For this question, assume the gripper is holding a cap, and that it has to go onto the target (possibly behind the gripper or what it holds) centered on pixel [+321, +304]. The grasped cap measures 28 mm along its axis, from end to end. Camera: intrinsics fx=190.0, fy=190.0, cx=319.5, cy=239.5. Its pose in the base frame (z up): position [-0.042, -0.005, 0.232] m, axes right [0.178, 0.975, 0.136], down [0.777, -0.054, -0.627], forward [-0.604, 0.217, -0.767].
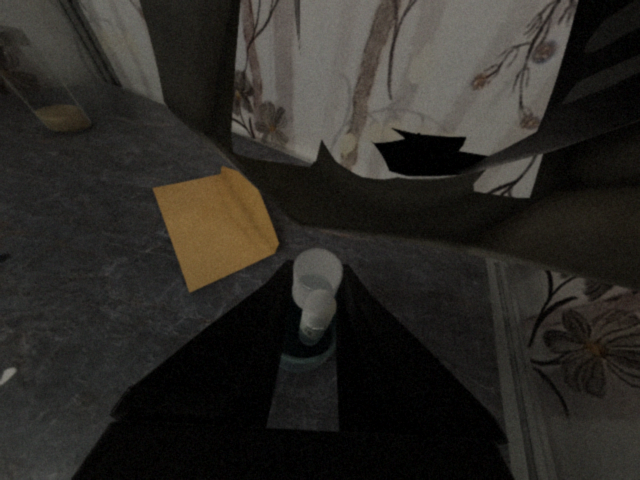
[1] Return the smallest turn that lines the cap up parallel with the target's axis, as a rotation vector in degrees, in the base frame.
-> [-1, 0, 0]
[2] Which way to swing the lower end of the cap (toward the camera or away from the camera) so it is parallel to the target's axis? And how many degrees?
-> toward, 1°
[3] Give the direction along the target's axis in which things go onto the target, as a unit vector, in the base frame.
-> [0.00, 0.00, -1.00]
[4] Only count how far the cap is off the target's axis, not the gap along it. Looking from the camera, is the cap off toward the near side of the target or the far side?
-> Near side
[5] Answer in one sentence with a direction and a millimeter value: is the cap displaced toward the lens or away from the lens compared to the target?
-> It is displaced 3.9 mm toward the lens.
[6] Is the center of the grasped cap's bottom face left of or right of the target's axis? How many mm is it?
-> left, 7.7 mm
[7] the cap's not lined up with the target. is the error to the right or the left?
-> to the left
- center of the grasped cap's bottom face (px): (313,291)
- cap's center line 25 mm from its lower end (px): (318,270)
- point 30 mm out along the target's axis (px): (328,285)
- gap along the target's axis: 24.1 mm
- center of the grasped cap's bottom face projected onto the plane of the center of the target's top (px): (309,305)
